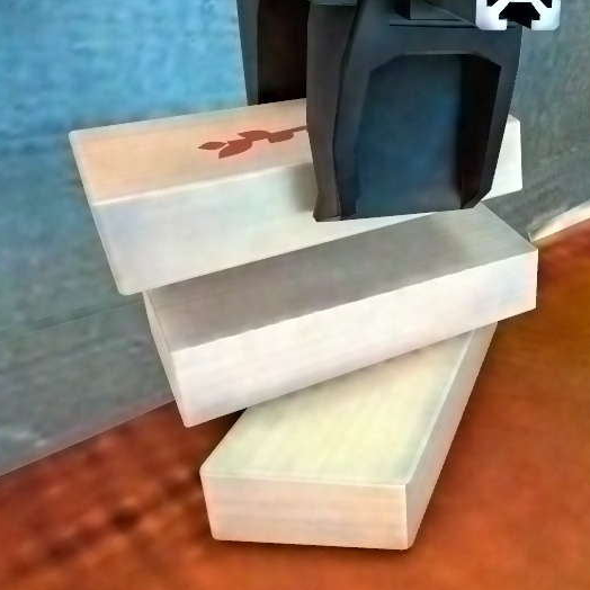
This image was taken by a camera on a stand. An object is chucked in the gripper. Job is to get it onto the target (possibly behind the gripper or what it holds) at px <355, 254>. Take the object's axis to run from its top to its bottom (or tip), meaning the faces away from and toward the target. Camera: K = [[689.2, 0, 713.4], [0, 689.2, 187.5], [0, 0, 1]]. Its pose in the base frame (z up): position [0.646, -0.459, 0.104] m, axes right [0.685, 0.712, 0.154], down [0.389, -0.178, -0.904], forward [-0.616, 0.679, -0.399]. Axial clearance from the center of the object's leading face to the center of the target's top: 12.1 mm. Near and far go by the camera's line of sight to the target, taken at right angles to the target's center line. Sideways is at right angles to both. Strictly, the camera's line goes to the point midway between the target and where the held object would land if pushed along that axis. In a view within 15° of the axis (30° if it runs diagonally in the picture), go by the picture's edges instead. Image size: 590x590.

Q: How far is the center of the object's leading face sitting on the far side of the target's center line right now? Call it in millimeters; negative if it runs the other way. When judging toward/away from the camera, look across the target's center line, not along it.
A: -1.0

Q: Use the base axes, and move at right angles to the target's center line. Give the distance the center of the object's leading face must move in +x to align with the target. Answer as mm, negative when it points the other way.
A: 0.1

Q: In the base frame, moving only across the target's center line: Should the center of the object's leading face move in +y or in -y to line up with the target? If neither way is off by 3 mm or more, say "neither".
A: +y

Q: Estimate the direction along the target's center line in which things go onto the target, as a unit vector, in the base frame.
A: [0.00, 0.00, -1.00]

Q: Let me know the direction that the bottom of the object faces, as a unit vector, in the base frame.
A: [0.02, 0.07, -1.00]

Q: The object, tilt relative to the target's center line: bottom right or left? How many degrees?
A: right, 4°

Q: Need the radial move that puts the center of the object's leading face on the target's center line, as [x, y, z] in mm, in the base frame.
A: [0.1, 3.9, 0.0]

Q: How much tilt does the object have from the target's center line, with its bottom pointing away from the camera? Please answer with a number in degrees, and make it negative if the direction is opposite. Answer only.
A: 0

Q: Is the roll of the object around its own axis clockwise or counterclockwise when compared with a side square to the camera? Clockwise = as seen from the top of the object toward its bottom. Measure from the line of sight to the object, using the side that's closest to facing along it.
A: counterclockwise

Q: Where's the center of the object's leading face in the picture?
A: x=327, y=200

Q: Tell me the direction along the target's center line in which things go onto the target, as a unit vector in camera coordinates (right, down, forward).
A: [-0.15, 0.90, 0.40]

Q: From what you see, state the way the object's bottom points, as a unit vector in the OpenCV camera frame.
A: [-0.09, 0.90, 0.43]

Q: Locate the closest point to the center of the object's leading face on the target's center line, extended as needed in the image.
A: x=351, y=196

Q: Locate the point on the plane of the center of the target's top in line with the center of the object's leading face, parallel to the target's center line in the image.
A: x=332, y=259
